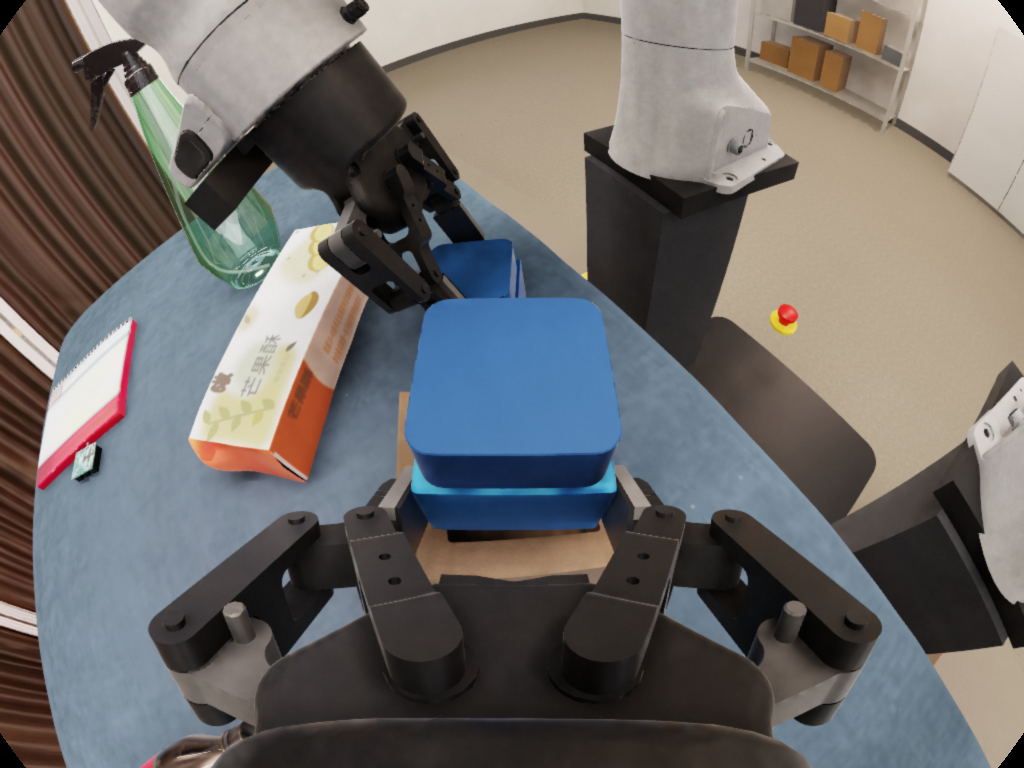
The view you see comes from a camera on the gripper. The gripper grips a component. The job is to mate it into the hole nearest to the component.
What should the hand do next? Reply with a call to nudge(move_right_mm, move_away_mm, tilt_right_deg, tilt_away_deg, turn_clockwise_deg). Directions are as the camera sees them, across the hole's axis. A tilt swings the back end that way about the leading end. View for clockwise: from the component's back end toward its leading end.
nudge(2.7, 6.2, 7, 11, -8)

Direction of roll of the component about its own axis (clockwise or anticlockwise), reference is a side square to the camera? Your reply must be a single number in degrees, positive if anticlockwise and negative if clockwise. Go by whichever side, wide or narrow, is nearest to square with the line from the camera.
-0.9
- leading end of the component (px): (514, 456)
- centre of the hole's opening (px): (516, 472)
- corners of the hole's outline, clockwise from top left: (440, 418), (568, 416), (601, 531), (447, 542)
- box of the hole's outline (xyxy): [440, 416, 601, 542]
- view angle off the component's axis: 26.6 deg
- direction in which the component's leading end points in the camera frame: [0.01, 0.59, 0.81]
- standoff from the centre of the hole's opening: 20.2 mm
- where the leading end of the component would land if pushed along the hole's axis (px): (507, 482)
